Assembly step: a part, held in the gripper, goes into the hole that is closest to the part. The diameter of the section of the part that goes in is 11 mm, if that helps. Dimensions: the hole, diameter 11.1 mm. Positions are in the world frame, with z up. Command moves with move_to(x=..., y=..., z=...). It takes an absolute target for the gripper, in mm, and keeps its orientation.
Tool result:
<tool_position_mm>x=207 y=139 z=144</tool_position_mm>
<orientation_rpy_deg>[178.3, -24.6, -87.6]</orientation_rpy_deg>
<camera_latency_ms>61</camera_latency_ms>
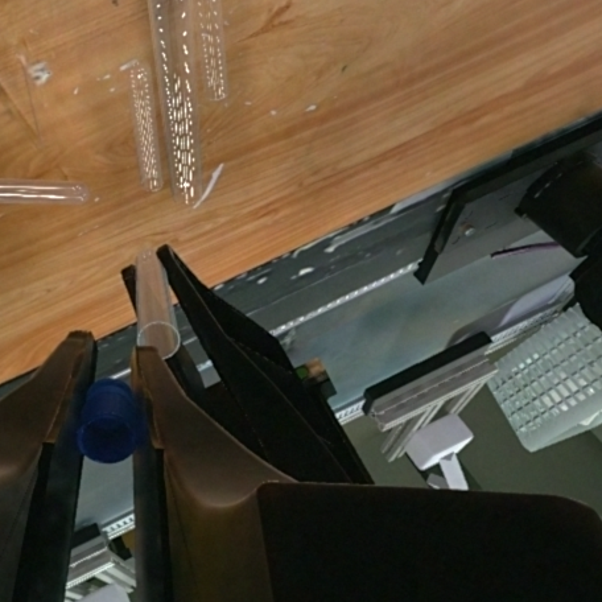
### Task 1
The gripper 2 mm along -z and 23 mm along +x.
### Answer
move_to(x=230, y=139, z=142)
